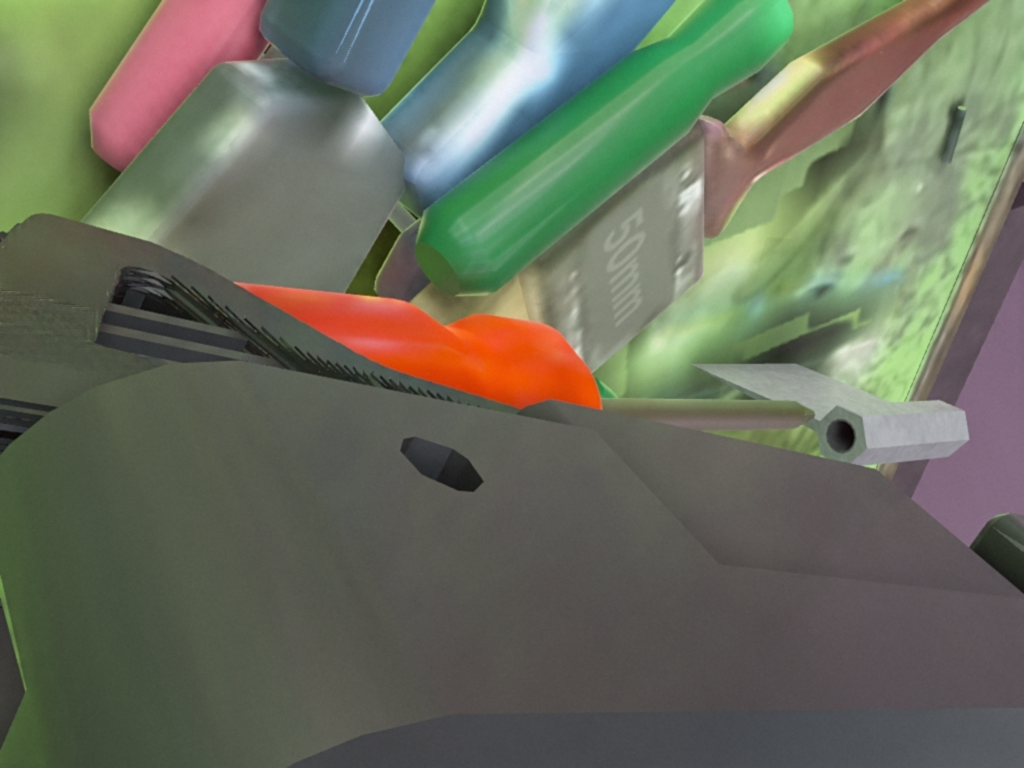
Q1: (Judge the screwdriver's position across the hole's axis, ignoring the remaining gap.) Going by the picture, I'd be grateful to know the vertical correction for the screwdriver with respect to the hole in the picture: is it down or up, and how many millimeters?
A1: Down, 5.0 mm
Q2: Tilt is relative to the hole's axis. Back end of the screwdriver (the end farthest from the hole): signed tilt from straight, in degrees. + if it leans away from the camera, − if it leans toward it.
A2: -9°
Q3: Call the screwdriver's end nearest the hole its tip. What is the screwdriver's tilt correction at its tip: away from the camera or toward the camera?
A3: The tip needs 9° toward the camera.
